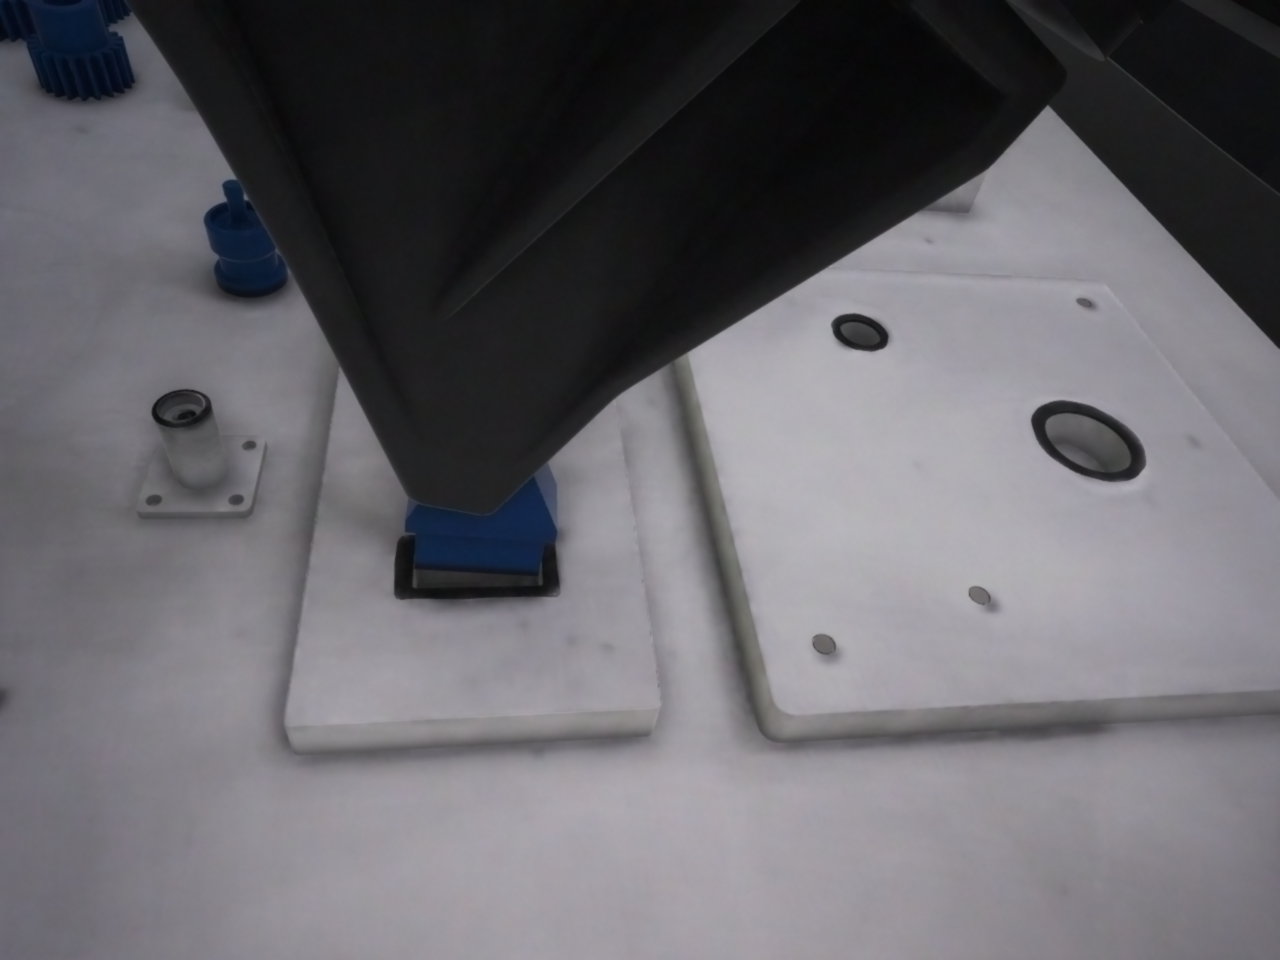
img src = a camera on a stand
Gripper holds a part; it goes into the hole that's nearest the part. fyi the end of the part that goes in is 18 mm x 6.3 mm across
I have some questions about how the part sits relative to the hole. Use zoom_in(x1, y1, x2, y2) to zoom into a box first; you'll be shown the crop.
zoom_in(370, 450, 600, 680)
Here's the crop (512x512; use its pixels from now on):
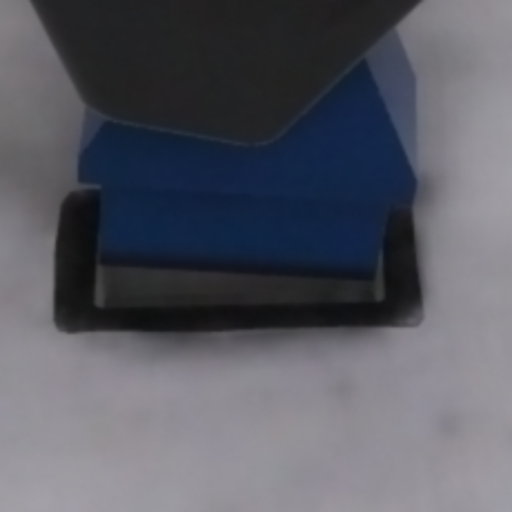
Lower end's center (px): [240, 235]
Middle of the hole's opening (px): [241, 261]
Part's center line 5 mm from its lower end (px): [246, 188]
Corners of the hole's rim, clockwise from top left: [98, 221], [381, 217], [386, 302], [93, 309]
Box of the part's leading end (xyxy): [98, 190, 375, 281]
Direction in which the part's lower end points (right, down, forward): [-0.20, 0.67, 0.71]
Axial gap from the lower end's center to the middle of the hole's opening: 2 mm
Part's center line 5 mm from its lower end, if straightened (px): [240, 189]
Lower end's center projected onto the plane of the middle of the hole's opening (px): [240, 255]
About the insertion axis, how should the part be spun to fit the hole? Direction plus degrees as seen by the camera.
CCW 3°
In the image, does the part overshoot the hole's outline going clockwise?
Yes.
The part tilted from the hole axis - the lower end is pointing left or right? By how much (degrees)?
Left, 4 deg
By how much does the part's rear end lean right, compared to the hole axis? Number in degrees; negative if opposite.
4
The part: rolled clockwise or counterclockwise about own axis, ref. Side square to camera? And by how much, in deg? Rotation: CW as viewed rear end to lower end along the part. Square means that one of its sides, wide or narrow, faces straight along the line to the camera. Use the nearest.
Counterclockwise, 2 deg
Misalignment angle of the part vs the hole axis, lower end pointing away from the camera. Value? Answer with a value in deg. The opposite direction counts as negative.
0
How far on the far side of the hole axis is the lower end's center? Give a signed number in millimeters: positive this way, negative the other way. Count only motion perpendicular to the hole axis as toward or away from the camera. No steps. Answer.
1
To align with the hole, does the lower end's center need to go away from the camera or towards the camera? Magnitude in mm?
Towards, 1 mm
